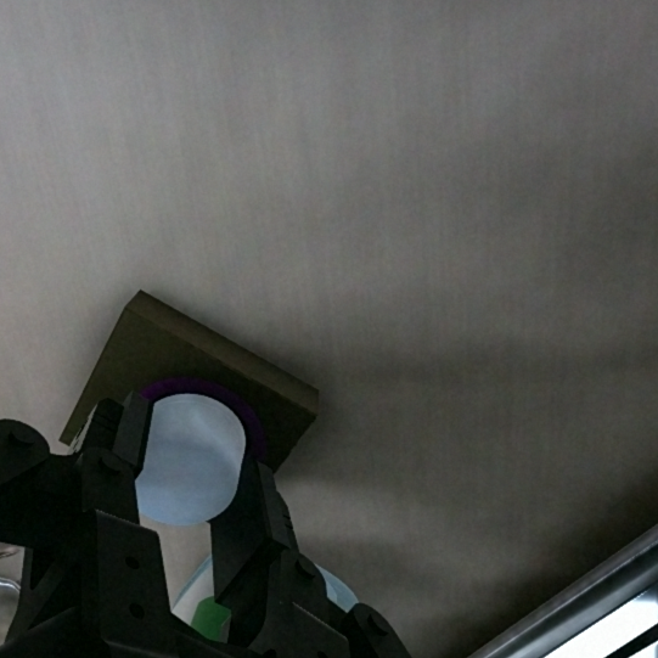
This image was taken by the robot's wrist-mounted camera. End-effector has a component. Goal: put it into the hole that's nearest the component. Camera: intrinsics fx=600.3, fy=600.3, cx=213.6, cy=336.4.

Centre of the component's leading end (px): (190,439)
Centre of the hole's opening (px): (193,441)
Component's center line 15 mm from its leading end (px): (185,473)
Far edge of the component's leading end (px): (174,479)
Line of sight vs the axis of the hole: 35 degrees
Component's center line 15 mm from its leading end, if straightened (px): (178,469)
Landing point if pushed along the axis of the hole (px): (194,429)
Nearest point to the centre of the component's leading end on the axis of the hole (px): (189,451)
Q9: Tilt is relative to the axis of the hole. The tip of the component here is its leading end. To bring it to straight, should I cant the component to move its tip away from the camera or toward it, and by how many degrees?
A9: Tip away from the camera, 2°
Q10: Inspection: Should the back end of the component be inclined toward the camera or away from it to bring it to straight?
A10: The back end should be inclined 2° toward the camera.
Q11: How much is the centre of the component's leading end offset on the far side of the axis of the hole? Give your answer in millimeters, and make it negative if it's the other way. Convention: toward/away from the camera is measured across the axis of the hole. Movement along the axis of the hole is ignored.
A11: -4.0
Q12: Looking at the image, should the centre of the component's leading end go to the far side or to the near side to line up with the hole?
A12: Far side
